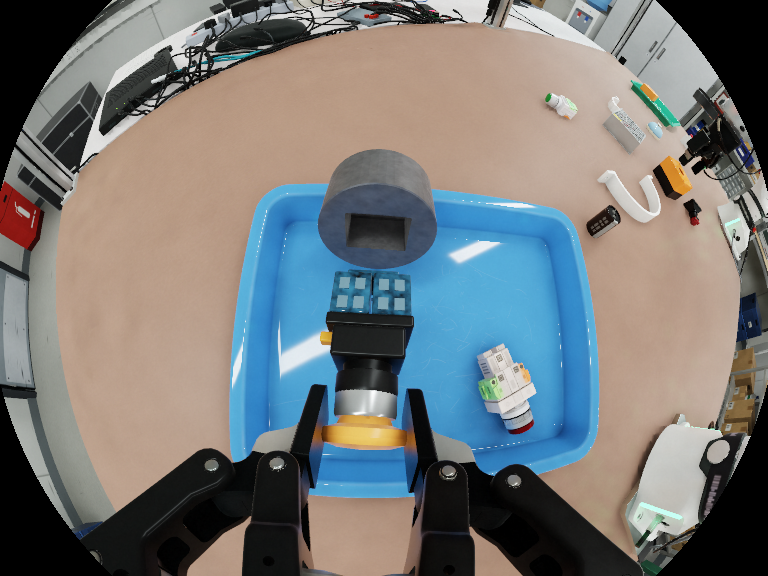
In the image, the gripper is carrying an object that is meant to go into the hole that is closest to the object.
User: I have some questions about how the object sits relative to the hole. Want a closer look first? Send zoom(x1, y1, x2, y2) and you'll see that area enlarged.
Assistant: zoom(270, 120, 720, 570)
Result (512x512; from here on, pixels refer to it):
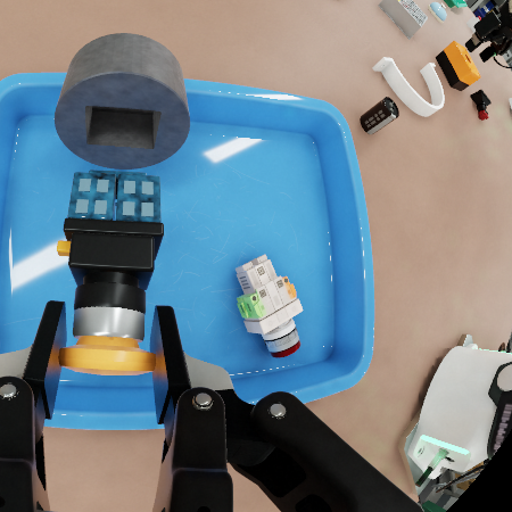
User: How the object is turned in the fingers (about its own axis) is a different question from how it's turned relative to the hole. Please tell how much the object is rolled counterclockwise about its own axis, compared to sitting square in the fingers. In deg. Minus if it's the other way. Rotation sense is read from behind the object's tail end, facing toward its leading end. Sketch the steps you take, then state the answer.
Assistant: Across its leading end, its midline runs from (90, 180) to (144, 182)
Square in the fingers, that would run from (90, 179) to (144, 183)
So it's rolled about 2° counterclockwise
Answer: 2
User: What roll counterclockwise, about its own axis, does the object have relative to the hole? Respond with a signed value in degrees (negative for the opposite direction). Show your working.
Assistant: Across its leading end, its midline runs from (90, 180) to (144, 182)
Matched to the hole, that would run from (90, 179) to (144, 183)
So it's rolled about 2° counterclockwise
Answer: 2
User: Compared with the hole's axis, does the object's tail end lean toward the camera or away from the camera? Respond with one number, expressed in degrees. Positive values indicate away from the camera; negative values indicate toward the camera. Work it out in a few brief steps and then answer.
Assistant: If it were straight, the object would be seen about 54° from end-on
It's seen about 55° from end-on
Its tail end leans 55 - 54 = 1° away from the camera, so its leading end points toward the camera
Answer: 1
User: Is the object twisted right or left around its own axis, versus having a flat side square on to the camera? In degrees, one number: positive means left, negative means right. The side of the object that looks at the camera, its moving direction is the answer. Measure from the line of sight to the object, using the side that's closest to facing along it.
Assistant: 2
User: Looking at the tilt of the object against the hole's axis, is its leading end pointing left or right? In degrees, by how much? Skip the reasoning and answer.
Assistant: 0°
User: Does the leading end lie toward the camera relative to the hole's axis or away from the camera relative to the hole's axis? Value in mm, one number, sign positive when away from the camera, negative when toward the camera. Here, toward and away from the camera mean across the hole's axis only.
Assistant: -10.4
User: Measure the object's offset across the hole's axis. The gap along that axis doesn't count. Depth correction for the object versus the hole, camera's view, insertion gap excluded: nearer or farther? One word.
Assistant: farther
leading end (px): (117, 181)
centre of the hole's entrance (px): (121, 128)
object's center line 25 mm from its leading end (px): (114, 232)
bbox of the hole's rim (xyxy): [85, 105, 161, 149]
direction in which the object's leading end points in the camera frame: [0.03, -0.84, 0.55]
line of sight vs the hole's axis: 45°
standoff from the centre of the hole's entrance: 43.7 mm
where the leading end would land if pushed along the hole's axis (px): (122, 114)
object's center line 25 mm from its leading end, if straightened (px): (114, 232)
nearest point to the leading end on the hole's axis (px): (117, 194)
